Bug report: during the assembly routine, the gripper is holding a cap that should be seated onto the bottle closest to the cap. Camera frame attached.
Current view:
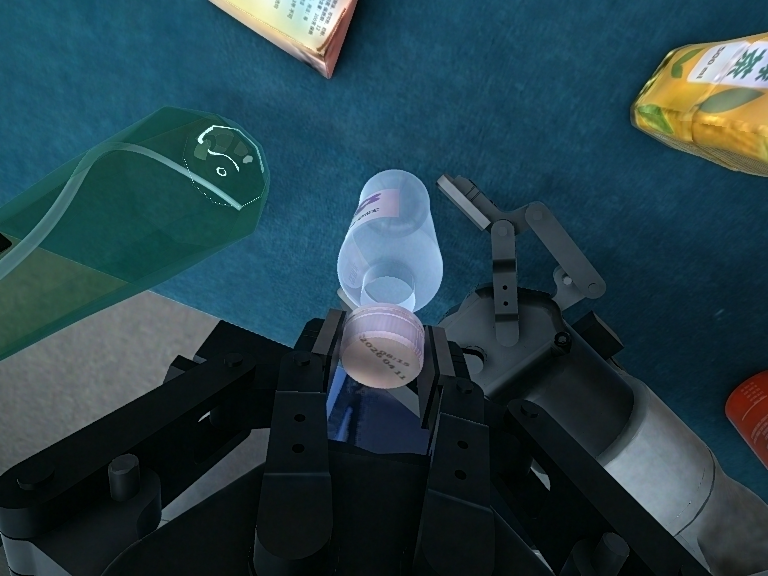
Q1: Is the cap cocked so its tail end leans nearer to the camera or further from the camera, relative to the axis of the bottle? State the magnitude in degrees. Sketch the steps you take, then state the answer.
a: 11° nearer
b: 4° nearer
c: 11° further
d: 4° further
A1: If it were straight, the cap would be seen about 35° from end-on
It's seen about 46° from end-on
Its tail end leans 46 - 35 = 11° further from the camera, so its leading end points nearer to the camera
So: c
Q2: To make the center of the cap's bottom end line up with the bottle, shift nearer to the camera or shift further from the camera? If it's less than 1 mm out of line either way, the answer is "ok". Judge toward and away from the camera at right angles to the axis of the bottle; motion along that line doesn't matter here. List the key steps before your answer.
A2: Leading end at (384, 332), bottle at (387, 300)
Gap along the axis ≈ 22.5 mm
Pushed straight on, it lands at (387, 304)
Its miss has a component of 3.2 px further from the camera
Scale that way ≈ 1.88 px/mm
Offset = 3.2 / 1.88 = 1.7 mm
So: nearer
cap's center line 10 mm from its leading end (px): (381, 350)
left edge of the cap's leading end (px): (344, 327)
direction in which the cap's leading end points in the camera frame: [0.10, -0.63, 0.77]
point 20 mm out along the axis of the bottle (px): (385, 325)
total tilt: 11°
